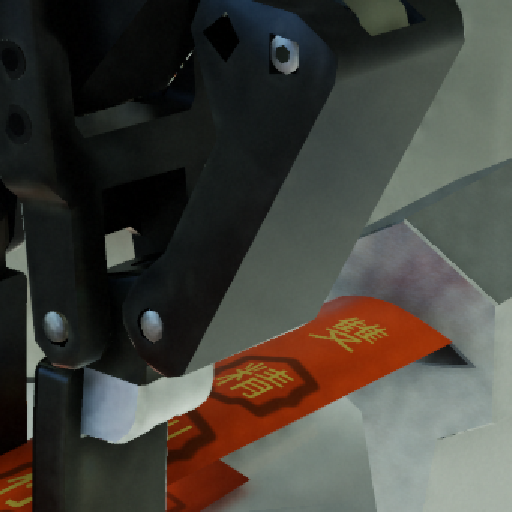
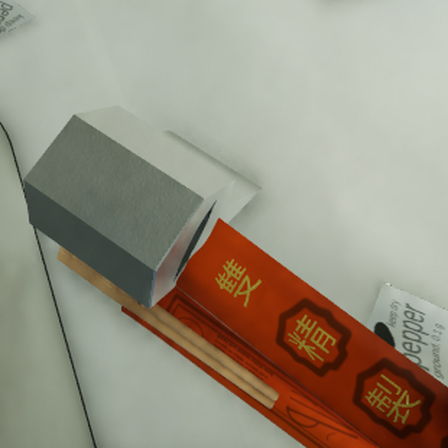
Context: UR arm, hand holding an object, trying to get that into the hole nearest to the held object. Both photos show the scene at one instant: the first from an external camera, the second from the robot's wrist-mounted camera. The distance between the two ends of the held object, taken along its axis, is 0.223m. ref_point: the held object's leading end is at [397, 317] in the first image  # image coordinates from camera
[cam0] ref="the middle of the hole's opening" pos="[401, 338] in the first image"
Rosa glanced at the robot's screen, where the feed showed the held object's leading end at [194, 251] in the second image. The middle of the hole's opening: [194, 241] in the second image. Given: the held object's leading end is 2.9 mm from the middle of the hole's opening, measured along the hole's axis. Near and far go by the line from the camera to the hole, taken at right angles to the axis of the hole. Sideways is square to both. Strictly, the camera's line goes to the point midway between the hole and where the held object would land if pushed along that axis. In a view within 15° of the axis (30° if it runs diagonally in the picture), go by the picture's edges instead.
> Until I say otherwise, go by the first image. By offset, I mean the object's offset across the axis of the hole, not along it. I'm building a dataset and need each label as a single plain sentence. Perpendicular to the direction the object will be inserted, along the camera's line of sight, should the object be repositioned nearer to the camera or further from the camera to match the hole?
It should be repositioned further from the camera.

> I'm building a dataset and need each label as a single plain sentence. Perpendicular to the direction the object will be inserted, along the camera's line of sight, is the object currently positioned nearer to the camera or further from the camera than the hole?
It is positioned nearer to the camera.

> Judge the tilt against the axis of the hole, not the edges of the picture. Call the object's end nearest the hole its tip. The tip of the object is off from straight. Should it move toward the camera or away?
away

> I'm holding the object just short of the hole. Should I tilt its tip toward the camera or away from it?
Away from the camera.

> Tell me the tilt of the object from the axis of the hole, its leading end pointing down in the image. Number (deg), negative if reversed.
3

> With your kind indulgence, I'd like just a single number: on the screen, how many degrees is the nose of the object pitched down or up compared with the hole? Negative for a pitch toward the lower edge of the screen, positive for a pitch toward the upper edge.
-3°
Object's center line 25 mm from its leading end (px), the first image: [309, 358]
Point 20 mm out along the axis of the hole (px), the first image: [338, 375]
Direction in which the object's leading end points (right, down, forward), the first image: [0.66, -0.30, 0.69]
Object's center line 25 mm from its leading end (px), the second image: [261, 302]
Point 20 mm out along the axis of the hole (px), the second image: [247, 277]
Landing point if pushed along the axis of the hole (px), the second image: [187, 245]
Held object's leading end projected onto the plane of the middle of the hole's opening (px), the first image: [406, 311]
